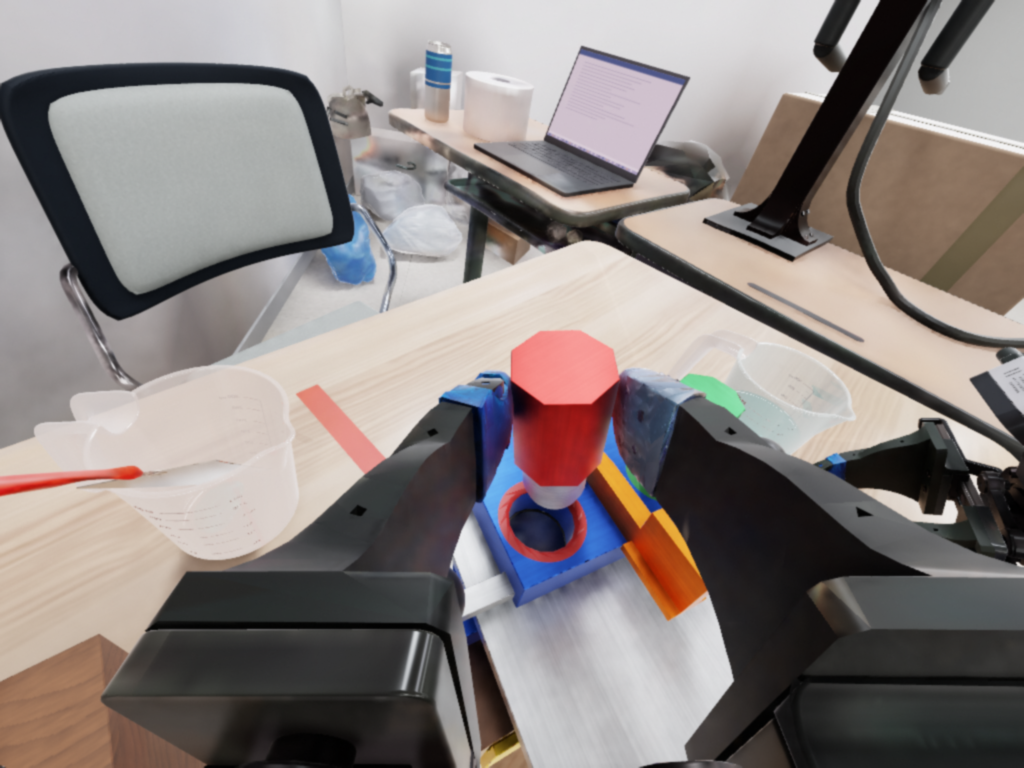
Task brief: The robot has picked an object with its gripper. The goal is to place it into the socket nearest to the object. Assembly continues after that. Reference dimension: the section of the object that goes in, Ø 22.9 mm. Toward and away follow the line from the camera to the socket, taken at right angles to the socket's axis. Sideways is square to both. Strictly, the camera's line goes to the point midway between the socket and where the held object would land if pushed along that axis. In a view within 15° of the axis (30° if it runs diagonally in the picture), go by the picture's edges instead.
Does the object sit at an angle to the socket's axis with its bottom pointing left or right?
Right
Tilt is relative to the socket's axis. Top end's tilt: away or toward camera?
toward
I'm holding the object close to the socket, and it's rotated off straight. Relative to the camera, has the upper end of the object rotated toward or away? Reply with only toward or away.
toward
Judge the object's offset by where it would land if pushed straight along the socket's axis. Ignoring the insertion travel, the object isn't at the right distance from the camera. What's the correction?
Bring it closer to the camera.
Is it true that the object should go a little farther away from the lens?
No
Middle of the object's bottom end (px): (553, 484)
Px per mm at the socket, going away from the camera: 2.4
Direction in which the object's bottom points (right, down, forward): [0.03, 0.68, 0.74]
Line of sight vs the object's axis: 29°
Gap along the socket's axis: 5.4 mm
